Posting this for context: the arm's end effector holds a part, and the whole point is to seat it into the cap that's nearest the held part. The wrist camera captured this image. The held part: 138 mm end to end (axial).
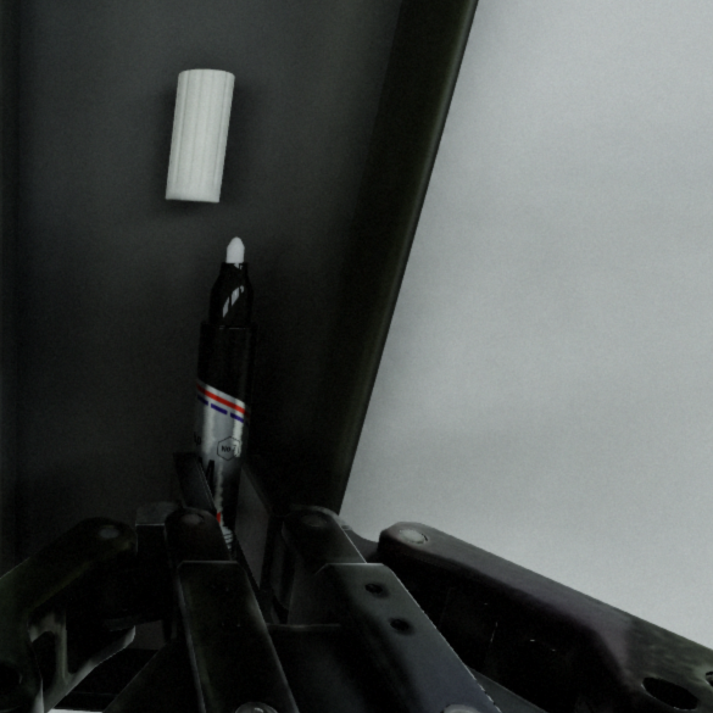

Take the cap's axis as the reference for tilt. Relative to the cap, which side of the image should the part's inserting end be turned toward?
Right

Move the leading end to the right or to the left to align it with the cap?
Left

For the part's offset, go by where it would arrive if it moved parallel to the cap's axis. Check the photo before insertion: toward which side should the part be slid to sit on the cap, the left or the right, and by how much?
The left, 12.2 mm
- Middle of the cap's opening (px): [191, 201]
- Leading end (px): [236, 236]
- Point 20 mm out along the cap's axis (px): [182, 281]
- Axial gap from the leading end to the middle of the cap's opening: 7.4 mm
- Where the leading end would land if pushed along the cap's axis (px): [241, 204]
